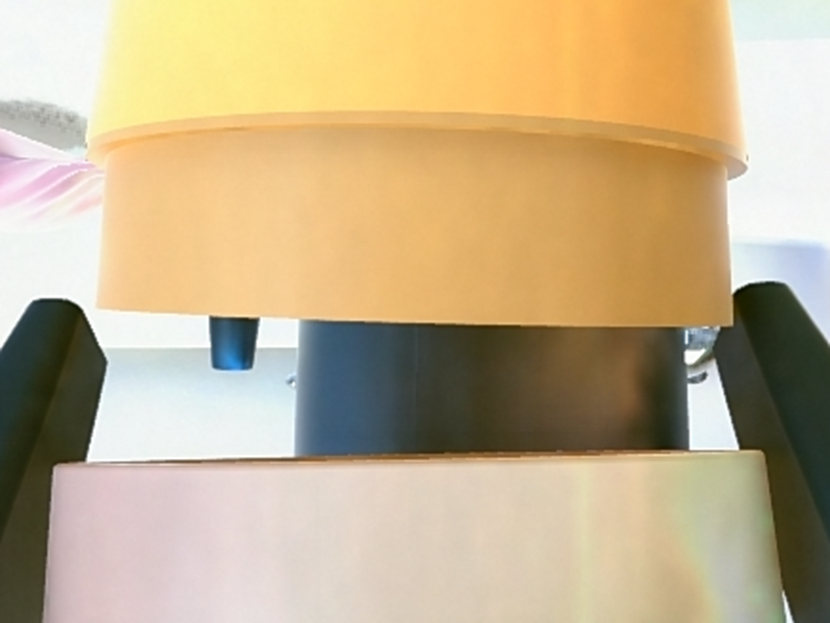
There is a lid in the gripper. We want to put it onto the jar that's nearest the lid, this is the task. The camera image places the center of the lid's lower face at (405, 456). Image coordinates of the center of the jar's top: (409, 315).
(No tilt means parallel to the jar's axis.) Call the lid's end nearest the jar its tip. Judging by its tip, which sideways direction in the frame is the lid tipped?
Left
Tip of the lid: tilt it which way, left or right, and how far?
3° to the right
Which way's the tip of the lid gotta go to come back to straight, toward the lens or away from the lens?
Toward
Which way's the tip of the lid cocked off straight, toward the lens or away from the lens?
Away
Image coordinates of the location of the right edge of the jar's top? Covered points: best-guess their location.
(723, 323)
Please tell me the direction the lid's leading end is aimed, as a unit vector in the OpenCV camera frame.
[-0.02, -0.95, 0.33]
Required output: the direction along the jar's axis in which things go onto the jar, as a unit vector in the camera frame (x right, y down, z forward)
[0.02, -0.98, 0.20]
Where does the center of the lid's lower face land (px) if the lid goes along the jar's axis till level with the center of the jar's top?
(407, 314)
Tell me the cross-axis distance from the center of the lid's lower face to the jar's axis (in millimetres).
2.9 mm
